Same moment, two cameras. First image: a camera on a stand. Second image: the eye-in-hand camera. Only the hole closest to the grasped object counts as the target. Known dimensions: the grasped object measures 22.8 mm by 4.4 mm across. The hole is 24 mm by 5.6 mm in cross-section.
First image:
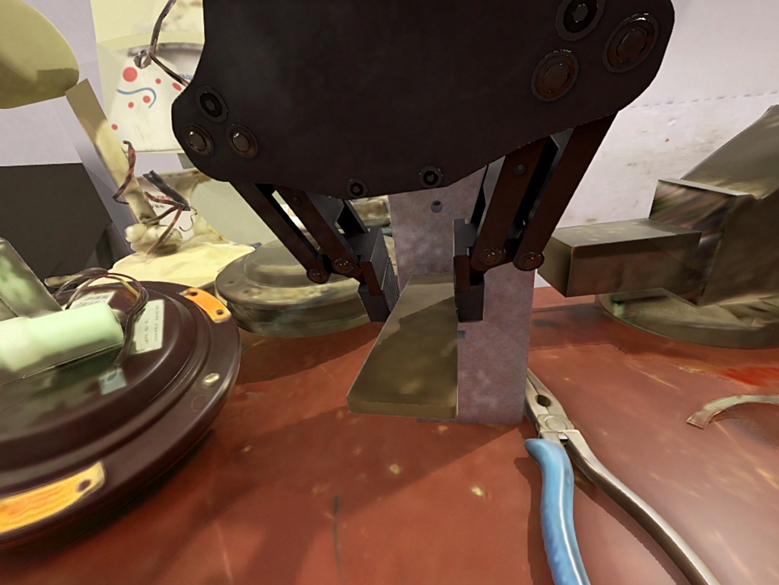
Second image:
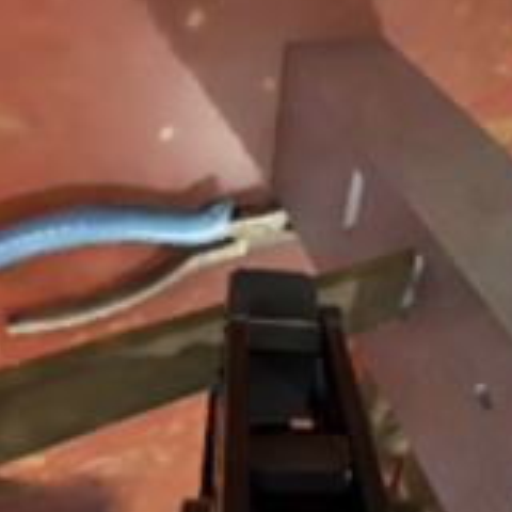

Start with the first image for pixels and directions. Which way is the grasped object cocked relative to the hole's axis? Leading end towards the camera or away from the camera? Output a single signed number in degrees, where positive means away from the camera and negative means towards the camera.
+6.9
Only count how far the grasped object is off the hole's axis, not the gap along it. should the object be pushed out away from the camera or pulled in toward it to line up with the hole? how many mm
pushed out away from the camera, 1.6 mm
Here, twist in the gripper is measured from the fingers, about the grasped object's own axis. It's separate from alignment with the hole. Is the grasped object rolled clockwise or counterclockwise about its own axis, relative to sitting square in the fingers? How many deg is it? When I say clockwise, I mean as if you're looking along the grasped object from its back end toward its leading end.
0.9 degrees clockwise
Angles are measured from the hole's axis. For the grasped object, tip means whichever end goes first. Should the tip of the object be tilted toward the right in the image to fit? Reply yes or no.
no
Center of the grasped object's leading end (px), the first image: x=434, y=276
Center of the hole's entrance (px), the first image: x=440, y=277
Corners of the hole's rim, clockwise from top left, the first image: x=416, y=273, x=465, y=270, x=465, y=280, x=417, y=283
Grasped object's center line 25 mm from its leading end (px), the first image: x=430, y=293
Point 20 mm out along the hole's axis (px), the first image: x=441, y=294
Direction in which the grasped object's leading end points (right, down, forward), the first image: [0.21, -0.32, 0.92]
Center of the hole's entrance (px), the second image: x=408, y=286
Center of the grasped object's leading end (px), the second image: x=403, y=285
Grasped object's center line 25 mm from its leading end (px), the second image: x=321, y=312
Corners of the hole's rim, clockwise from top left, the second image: x=412, y=245, x=423, y=260, x=404, y=324, x=395, y=309
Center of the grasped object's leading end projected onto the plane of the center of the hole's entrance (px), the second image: x=413, y=282
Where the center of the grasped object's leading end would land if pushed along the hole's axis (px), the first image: x=434, y=274
